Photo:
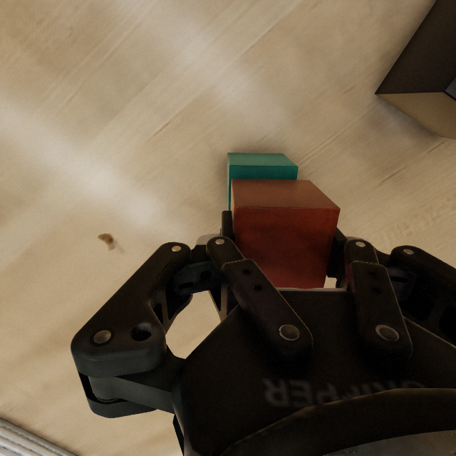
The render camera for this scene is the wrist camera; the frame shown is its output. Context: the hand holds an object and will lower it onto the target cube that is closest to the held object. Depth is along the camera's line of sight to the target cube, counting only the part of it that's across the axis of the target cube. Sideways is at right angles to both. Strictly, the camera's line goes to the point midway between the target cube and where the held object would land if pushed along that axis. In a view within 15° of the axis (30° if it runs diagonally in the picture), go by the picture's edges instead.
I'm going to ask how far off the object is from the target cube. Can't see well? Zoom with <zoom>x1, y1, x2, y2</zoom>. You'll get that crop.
<zoom>170, 140, 320, 290</zoom>
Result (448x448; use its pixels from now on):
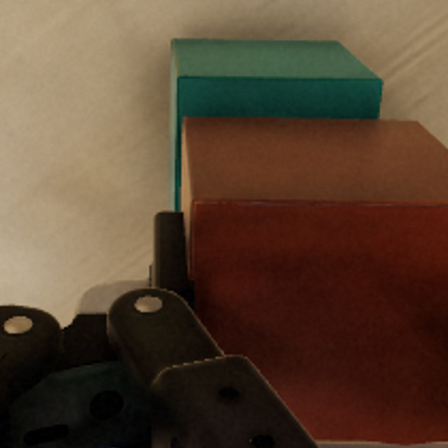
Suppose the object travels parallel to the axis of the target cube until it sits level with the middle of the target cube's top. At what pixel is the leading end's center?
(287, 216)
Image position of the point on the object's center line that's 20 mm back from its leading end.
(305, 265)
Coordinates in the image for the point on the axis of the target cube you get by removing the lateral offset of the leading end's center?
(278, 185)
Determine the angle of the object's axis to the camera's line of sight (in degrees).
25 degrees
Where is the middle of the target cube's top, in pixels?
(274, 176)
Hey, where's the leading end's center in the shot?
(291, 226)
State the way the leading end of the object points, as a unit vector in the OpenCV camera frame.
[-0.01, -0.43, 0.90]
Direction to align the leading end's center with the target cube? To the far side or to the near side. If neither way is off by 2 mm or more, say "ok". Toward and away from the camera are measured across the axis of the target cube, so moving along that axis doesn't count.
Near side
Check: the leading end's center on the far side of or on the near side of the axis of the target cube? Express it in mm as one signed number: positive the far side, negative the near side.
+10.3
